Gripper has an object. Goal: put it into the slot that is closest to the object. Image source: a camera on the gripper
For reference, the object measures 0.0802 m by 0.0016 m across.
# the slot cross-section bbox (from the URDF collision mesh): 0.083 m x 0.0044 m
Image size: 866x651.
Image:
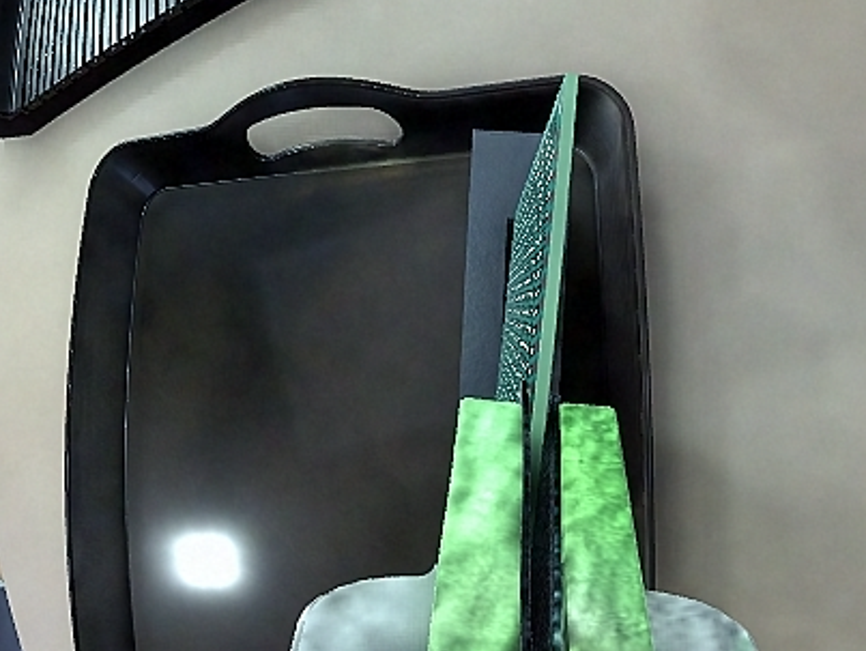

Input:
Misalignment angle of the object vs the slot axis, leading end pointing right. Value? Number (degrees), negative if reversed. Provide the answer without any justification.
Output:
1

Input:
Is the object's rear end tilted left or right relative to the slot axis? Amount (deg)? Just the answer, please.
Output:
1° left

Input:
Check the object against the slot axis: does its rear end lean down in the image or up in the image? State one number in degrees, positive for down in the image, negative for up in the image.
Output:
1

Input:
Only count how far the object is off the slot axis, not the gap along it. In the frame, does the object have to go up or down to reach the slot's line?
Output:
It has to go down in the frame.

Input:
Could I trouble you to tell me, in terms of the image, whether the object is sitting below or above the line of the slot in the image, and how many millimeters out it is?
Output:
Above, 3 mm

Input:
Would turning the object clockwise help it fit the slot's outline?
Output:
No.

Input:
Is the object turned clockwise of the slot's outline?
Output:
Yes.
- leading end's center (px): (503, 349)
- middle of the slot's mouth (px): (508, 358)
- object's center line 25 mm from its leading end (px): (507, 355)
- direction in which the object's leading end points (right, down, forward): [-0.04, 0.19, 0.98]
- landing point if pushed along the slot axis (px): (503, 349)
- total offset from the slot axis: 3 mm
